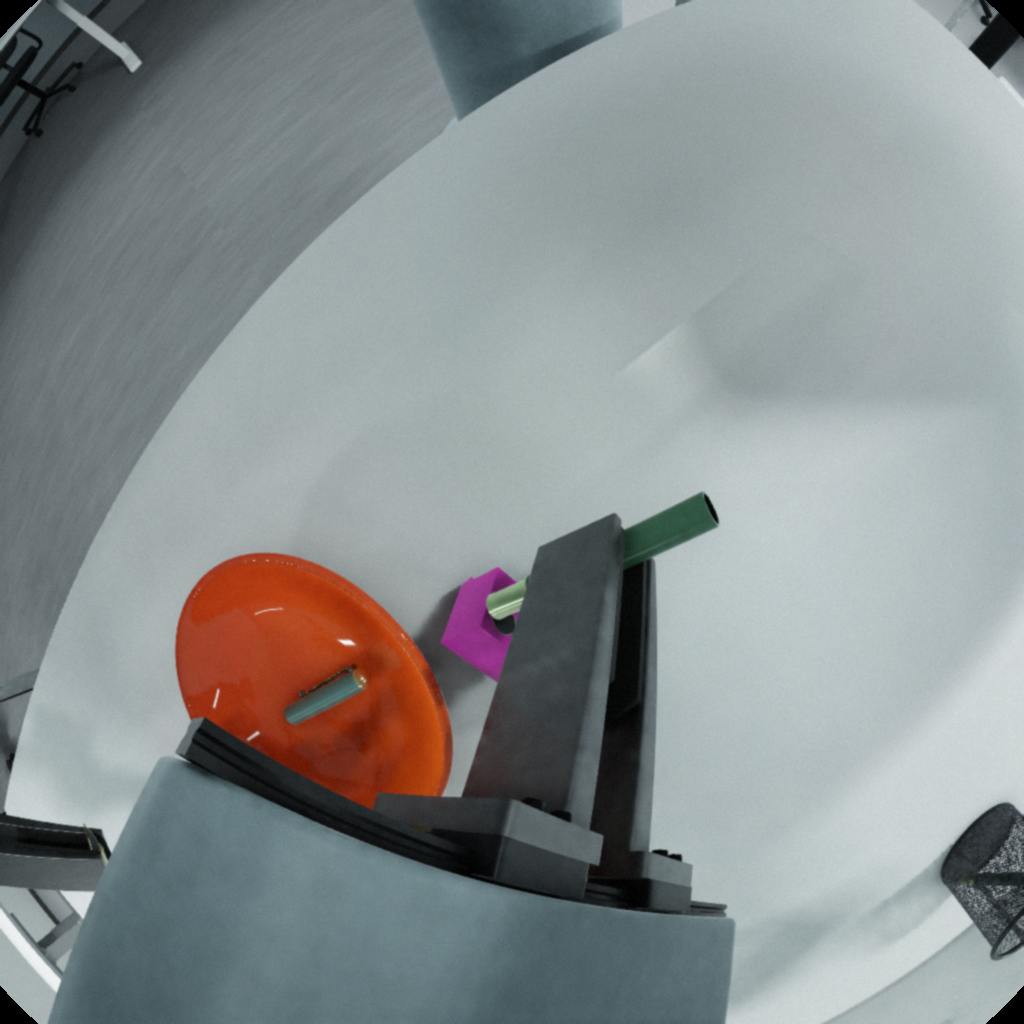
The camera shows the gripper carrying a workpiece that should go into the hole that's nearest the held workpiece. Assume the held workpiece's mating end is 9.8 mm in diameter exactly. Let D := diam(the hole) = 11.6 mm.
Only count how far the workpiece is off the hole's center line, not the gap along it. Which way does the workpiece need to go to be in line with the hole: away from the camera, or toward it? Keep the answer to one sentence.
It needs to go away from the camera.
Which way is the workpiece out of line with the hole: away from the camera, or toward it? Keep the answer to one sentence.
It is out of line toward the camera.
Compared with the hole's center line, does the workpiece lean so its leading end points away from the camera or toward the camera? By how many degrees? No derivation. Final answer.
Toward, 4°
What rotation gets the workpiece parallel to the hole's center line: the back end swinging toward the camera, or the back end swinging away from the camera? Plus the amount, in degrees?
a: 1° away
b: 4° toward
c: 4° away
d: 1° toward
b
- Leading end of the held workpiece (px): (494, 607)
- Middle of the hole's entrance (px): (504, 619)
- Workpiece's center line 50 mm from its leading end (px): (612, 555)
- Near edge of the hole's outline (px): (494, 623)
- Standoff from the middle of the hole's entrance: 5.4 mm
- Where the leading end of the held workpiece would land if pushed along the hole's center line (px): (484, 611)
